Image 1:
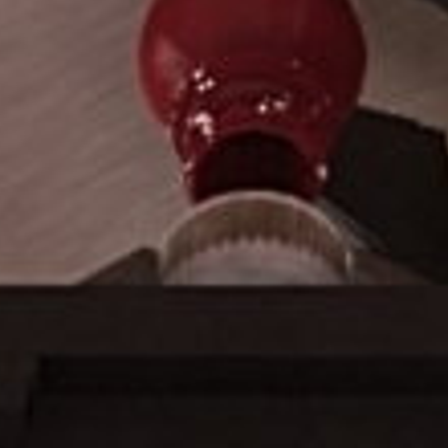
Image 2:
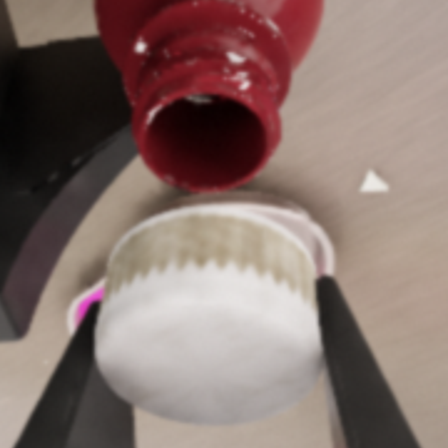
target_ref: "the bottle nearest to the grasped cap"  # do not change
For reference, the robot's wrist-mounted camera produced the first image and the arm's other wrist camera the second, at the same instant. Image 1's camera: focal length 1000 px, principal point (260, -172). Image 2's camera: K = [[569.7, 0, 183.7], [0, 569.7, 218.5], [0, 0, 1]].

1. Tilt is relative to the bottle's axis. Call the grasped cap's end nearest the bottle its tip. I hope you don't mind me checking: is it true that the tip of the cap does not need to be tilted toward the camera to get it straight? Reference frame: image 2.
No

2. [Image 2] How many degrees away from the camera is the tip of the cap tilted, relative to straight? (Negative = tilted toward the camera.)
5°

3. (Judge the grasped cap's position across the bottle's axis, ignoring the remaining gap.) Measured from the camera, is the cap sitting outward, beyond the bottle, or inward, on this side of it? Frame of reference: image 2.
Outward

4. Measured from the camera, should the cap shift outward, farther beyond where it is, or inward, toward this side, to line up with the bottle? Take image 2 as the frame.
Inward

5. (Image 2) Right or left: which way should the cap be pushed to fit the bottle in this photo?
It should be pushed to the left.

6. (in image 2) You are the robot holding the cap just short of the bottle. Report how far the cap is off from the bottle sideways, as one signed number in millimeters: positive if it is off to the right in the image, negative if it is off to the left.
+1.1 mm
